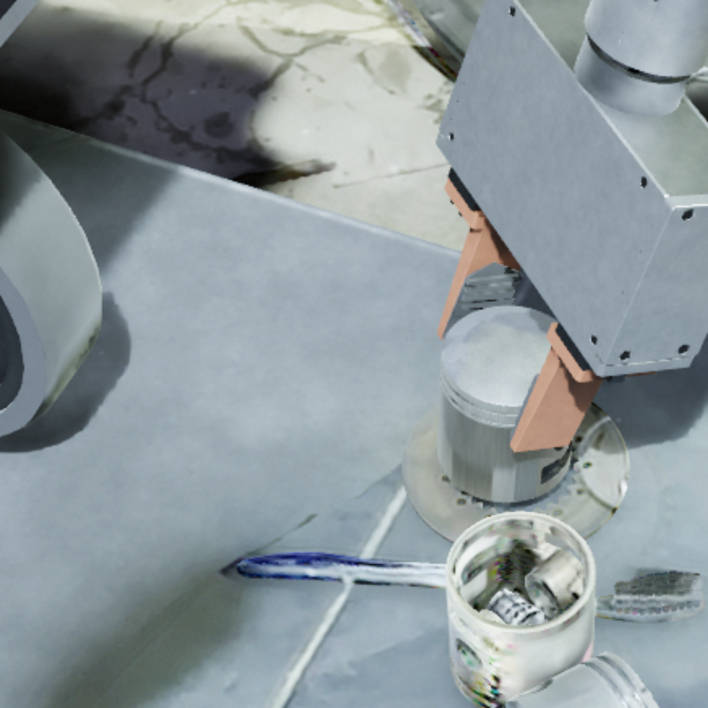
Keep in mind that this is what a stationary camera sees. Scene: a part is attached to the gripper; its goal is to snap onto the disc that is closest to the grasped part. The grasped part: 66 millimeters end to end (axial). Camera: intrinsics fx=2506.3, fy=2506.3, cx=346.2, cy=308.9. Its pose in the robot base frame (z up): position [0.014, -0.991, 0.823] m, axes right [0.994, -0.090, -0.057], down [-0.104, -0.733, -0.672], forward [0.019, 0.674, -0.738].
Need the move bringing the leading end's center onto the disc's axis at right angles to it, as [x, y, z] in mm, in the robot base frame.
[4.4, -2.9, 0.0]
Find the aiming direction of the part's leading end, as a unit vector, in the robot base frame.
[-0.06, -0.03, -1.00]
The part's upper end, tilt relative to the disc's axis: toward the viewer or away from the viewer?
away
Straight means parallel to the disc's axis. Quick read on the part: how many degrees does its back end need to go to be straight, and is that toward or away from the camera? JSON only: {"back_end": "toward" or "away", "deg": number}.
{"back_end": "toward", "deg": 2.3}
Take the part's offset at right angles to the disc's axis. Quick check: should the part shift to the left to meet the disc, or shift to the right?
It should shift to the right.
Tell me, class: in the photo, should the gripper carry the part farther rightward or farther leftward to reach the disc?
It should carry it farther rightward.
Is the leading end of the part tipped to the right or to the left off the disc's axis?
left
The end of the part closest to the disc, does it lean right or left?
It leans left.
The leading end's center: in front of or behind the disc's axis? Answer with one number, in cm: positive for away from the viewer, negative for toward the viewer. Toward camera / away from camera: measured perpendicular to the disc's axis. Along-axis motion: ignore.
+0.2
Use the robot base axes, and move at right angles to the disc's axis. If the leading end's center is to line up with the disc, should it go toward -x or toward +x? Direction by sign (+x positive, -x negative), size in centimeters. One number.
+0.4
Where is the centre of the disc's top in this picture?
[515, 464]
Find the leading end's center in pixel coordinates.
[504, 451]
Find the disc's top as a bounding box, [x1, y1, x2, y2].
[402, 379, 629, 555]
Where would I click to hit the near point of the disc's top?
[516, 556]
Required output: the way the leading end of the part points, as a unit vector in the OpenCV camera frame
[0.00, 0.70, 0.71]
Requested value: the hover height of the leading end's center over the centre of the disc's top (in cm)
0.6 cm
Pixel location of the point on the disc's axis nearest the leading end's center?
[515, 455]
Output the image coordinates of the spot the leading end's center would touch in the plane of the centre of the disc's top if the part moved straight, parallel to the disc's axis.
[504, 460]
